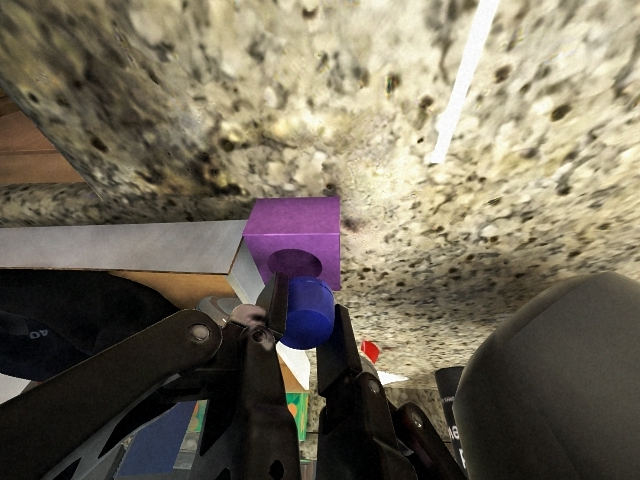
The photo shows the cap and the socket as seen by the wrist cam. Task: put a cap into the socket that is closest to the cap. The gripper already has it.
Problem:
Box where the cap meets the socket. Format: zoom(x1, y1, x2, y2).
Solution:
zoom(240, 220, 400, 380)
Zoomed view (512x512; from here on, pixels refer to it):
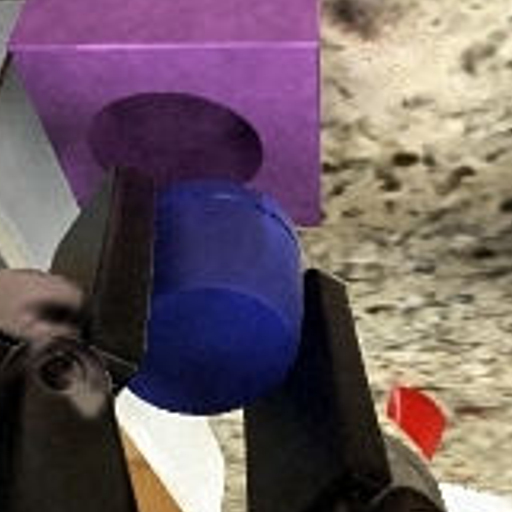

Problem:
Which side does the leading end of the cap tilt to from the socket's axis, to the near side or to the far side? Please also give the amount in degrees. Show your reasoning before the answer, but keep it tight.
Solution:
If it were straight, the cap would be seen about 61° from end-on
It's seen about 40° from end-on
Its tail end leans 61 - 40 = 21° to the near side, so its leading end points to the far side
So: Far side, 21 degrees

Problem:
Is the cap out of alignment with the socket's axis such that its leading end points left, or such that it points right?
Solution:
Left
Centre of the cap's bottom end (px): [205, 252]
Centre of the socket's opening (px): [175, 150]
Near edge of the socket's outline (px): [181, 91]
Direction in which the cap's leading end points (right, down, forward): [-0.06, -0.43, 0.90]
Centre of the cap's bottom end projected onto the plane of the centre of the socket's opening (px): [216, 158]
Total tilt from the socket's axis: 21 degrees
